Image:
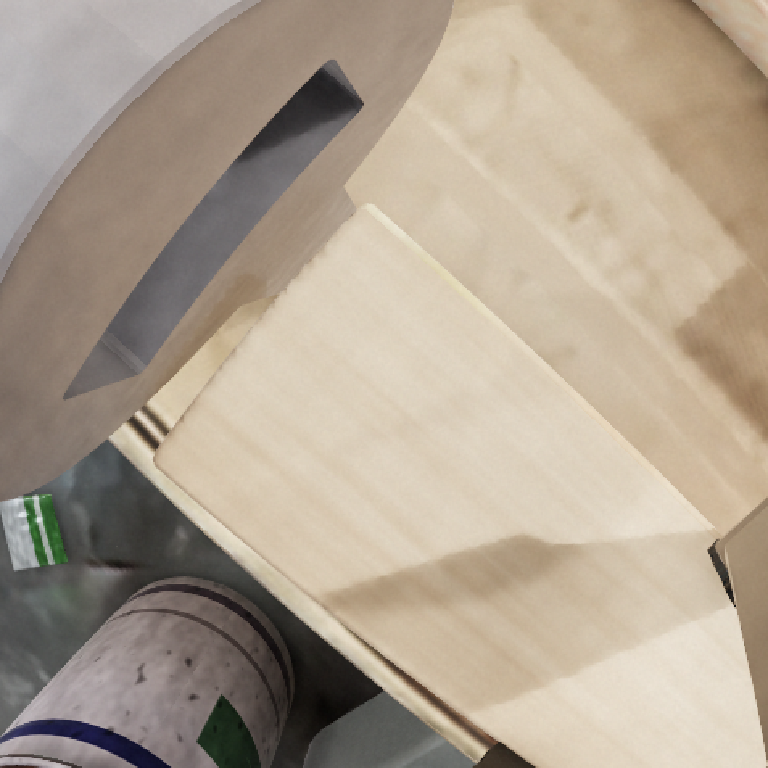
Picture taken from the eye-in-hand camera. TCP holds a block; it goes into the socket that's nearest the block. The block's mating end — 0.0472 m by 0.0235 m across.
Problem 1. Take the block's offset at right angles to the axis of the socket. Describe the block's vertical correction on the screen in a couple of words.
Move it up
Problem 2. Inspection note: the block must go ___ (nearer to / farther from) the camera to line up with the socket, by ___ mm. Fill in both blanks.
Nearer to, 22.0 mm
